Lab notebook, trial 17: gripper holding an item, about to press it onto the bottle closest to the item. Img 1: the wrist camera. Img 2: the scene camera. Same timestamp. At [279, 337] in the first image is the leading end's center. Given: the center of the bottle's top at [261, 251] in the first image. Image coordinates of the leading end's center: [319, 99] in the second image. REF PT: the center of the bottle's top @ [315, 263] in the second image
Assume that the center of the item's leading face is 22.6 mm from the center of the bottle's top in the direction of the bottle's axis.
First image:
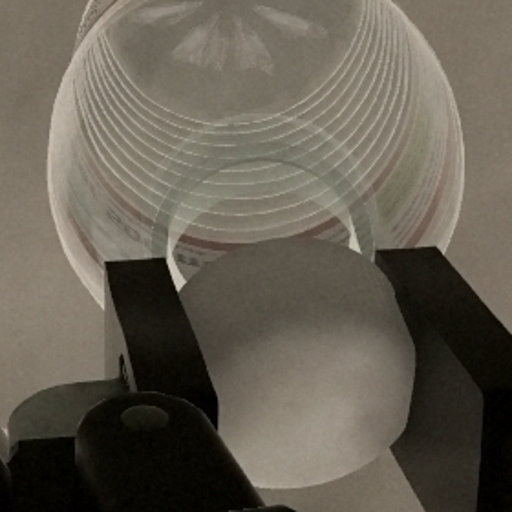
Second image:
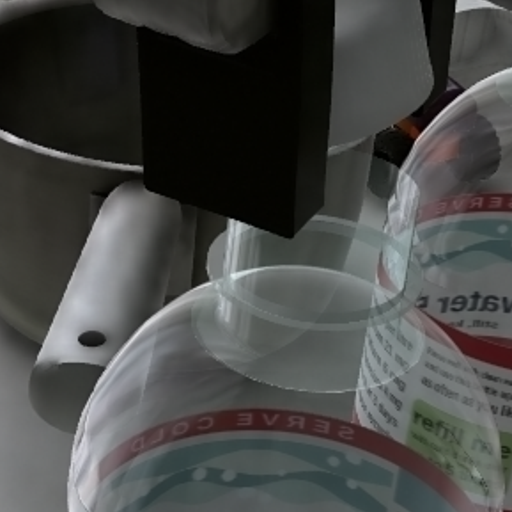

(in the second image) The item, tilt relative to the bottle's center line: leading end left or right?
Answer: right

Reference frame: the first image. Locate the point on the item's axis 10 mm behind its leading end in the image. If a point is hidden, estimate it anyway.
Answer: [297, 394]

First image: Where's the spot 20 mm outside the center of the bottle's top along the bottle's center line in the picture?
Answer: [269, 312]

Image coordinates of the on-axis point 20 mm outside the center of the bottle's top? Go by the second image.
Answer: [334, 121]

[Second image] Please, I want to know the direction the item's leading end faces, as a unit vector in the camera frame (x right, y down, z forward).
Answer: [0.23, 0.80, 0.56]

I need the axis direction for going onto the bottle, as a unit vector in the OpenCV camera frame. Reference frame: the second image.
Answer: [-0.06, 0.81, 0.59]

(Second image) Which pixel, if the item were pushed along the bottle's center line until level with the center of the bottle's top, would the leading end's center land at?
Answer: [299, 261]

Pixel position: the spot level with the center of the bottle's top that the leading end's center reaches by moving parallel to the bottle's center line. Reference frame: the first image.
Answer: [268, 264]
